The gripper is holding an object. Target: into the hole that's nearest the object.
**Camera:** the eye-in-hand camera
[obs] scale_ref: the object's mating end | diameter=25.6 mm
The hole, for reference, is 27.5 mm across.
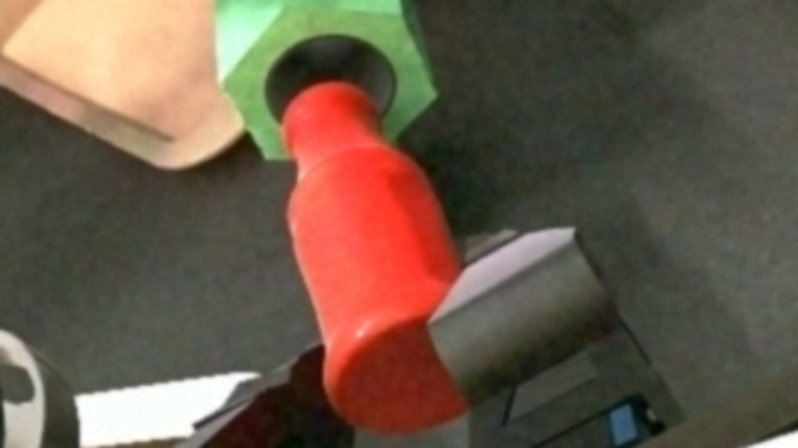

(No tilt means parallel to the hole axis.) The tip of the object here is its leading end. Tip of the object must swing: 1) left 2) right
2
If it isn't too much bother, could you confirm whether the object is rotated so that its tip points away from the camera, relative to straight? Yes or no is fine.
Yes
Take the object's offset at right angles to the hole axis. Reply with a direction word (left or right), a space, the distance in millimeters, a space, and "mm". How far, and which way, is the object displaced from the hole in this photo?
left 1 mm
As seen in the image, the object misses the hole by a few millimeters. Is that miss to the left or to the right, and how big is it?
To the left, 1 mm
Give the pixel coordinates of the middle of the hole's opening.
(331, 90)
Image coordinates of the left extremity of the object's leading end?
(281, 130)
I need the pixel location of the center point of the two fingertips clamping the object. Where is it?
(413, 307)
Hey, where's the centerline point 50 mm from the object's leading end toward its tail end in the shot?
(383, 274)
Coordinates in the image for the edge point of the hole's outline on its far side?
(338, 136)
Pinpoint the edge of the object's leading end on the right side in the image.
(376, 110)
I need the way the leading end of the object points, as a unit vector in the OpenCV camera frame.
[-0.27, -0.67, 0.69]
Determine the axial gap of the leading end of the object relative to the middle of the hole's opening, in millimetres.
10 mm
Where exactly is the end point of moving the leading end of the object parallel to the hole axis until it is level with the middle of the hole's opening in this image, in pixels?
(324, 92)
